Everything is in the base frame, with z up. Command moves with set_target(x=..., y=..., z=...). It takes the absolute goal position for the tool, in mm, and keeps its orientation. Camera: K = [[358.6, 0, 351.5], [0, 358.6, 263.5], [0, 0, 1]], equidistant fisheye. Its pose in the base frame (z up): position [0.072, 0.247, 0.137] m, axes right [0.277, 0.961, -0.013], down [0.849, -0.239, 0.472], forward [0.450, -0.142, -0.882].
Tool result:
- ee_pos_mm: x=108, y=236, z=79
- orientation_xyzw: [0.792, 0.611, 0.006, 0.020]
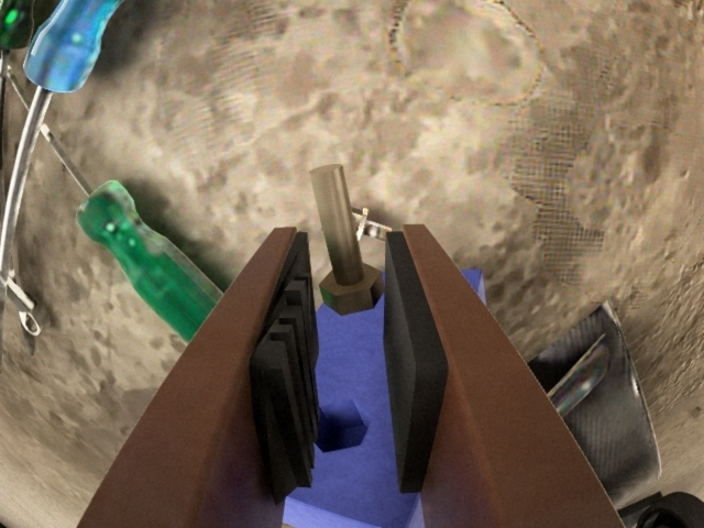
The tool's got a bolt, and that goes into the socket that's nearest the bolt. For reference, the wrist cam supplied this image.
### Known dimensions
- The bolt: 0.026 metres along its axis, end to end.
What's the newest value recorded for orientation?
[0.792, 0.611, 0.006, 0.020]
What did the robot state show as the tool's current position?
x=108, y=236, z=79
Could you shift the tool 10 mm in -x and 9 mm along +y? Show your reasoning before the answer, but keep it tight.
Now at x=108, y=236, z=79
Move by x=-10, y=9, z=0
x: 108 - 10 = 98
y: 236 + 9 = 245
z: 79 + 0 = 79
So: set_target(x=98, y=245, z=79)
